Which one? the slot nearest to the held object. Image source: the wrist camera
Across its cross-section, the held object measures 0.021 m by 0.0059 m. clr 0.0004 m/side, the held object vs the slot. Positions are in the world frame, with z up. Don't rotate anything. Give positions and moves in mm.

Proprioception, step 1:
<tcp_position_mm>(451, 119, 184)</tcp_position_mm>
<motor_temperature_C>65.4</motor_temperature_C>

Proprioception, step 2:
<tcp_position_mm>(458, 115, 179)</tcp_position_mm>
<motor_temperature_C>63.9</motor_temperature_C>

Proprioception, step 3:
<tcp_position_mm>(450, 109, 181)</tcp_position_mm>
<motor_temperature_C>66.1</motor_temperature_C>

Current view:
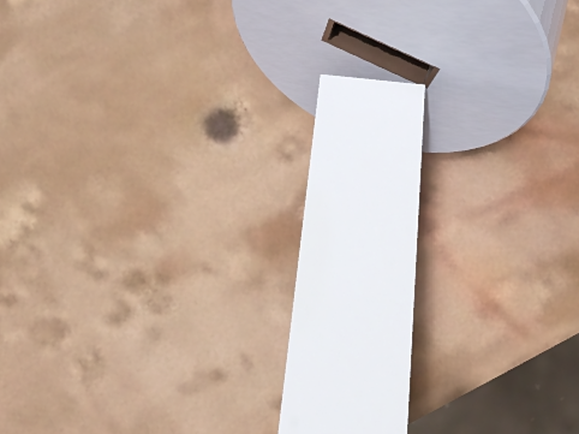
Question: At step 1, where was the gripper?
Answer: (451, 119, 184)
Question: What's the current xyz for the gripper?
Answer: (450, 109, 181)
